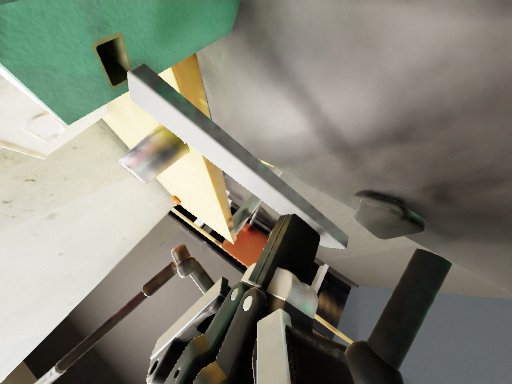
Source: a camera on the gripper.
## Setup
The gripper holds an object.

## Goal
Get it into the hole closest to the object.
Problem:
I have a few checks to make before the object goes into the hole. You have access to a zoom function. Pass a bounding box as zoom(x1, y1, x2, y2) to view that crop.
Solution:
zoom(50, 20, 280, 250)
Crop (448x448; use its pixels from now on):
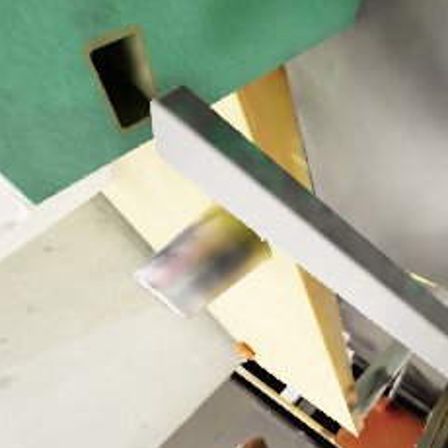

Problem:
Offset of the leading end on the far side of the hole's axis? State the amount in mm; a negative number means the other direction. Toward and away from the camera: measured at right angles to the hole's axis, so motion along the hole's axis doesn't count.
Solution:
+1.6

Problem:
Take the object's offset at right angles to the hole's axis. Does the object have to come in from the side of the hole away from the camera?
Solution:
Yes
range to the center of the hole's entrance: 9.3 cm
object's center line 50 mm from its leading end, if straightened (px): [351, 294]

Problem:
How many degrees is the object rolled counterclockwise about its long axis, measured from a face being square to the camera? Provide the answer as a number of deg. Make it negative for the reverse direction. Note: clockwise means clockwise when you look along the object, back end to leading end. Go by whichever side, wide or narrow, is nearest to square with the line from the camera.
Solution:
-32.2

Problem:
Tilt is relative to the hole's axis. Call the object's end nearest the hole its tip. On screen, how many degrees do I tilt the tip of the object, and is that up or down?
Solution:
5.3°, up

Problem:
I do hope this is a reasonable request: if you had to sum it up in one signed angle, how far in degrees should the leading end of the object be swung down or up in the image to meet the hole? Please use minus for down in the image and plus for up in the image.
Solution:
+5.3°
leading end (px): [163, 119]

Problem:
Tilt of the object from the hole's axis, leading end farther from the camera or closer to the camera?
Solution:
closer

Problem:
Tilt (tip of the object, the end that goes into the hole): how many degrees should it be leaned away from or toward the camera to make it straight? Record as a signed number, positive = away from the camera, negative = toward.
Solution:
3.4°
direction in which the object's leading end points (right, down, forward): [-0.76, -0.59, -0.28]

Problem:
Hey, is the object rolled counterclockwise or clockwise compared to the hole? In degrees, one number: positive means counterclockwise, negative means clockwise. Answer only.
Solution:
-5.7

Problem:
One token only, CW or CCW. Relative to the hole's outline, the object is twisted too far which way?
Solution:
CW
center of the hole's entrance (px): [129, 85]
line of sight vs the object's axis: 62.3 degrees
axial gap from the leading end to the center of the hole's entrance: 6.6 mm
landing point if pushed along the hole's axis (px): [134, 91]
